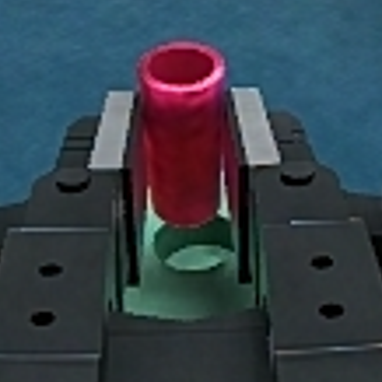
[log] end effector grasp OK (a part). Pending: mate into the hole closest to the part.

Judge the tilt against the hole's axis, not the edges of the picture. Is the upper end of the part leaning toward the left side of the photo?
No

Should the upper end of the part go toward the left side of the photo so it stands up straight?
Yes

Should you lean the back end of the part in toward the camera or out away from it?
away

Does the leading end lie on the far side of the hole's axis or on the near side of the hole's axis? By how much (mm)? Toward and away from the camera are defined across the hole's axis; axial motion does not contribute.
4 mm to the near side

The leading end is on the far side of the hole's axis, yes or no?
No
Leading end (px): [186, 204]
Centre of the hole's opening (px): [195, 239]
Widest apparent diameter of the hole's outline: 88 px
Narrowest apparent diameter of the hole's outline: 57 px
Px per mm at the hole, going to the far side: 2.9
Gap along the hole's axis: 14 mm
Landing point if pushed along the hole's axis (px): [193, 252]
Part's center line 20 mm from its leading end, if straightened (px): [174, 126]
